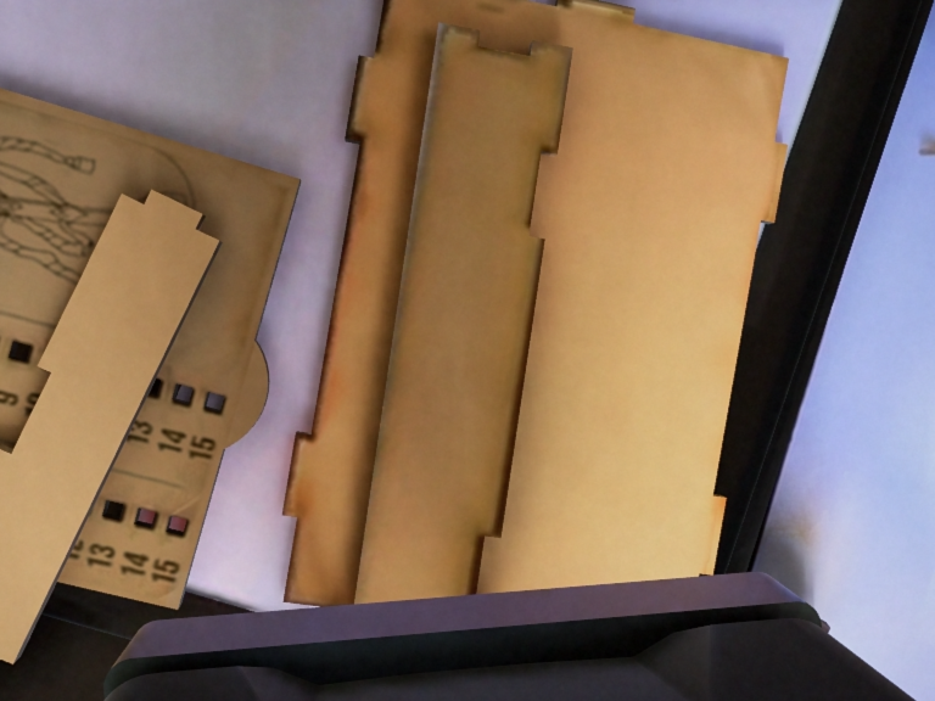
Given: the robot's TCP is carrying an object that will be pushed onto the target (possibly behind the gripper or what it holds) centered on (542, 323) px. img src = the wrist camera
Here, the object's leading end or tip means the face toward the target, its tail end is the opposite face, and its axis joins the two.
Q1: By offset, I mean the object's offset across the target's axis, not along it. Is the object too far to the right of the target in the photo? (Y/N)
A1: N

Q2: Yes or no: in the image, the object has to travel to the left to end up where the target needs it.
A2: No

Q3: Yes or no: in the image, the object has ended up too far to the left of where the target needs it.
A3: Yes

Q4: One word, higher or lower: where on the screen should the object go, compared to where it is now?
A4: higher

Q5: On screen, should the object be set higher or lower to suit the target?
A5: higher

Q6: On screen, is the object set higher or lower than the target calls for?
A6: lower
